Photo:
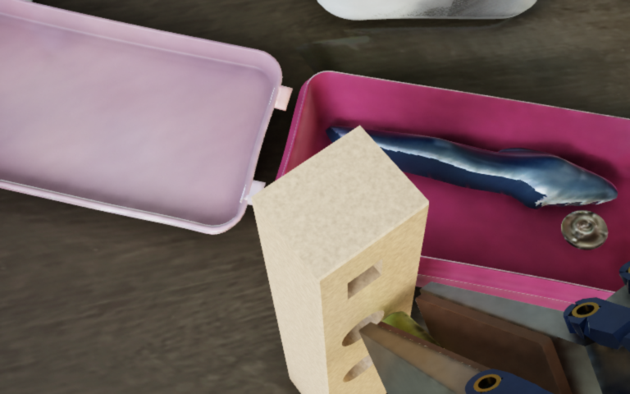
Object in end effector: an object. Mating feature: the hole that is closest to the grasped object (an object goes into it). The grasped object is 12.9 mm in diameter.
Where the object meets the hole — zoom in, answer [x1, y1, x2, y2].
[290, 254, 430, 394]
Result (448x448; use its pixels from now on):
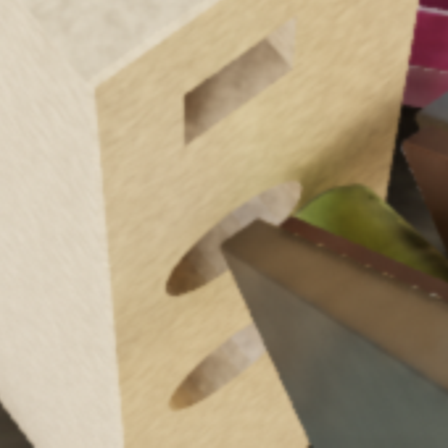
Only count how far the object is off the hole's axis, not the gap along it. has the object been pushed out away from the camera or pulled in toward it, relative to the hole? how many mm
pushed out away from the camera, 8.9 mm
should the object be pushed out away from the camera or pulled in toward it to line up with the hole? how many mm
pulled in toward the camera, 8.9 mm
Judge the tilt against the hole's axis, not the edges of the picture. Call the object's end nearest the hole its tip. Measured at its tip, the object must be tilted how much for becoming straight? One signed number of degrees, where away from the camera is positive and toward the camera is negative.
-15°
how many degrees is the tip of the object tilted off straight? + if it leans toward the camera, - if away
-15°
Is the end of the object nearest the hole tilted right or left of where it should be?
left
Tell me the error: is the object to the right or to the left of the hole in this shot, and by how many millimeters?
To the right, 6.1 millimeters
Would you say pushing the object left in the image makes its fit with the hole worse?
No
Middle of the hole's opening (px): (234, 238)
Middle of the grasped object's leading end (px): (317, 234)
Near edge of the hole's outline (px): (218, 221)
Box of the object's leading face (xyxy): [262, 178, 371, 288]
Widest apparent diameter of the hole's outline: 173 px
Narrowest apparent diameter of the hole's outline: 45 px
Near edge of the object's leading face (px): (294, 207)
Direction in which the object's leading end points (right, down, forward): [-0.58, -0.53, 0.61]
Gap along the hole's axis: 2.3 mm
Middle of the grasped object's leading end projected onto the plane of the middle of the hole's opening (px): (302, 215)
